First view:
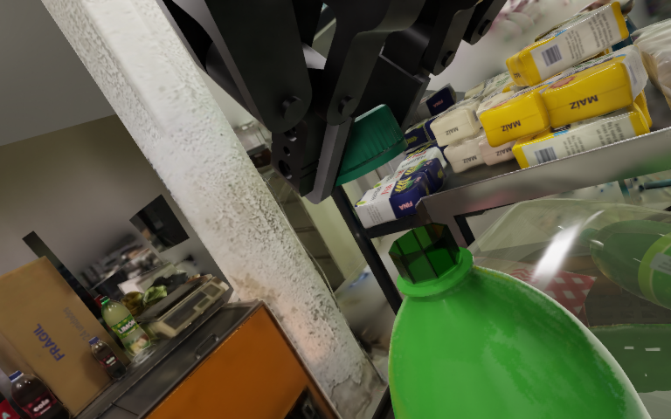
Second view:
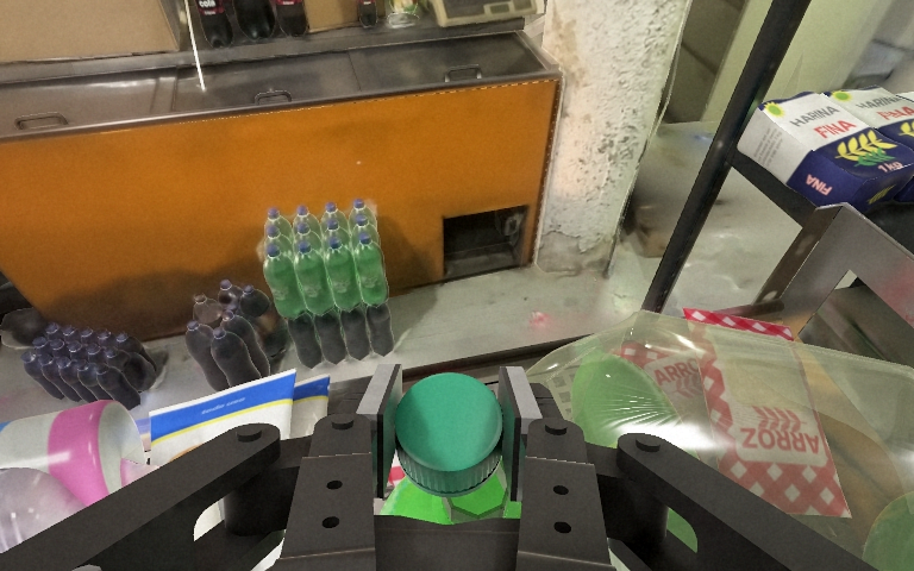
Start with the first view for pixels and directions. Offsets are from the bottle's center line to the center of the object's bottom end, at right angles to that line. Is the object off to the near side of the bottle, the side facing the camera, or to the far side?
near
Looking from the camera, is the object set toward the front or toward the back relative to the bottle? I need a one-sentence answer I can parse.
It is set toward the front.
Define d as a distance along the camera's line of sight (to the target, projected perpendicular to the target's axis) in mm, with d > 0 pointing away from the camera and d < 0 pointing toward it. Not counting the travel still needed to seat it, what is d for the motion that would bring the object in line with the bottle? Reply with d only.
9.7
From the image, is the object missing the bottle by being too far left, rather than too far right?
Yes
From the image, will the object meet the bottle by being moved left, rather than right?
No
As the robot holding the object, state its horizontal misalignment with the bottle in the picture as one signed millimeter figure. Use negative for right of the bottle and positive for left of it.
+3.7 mm
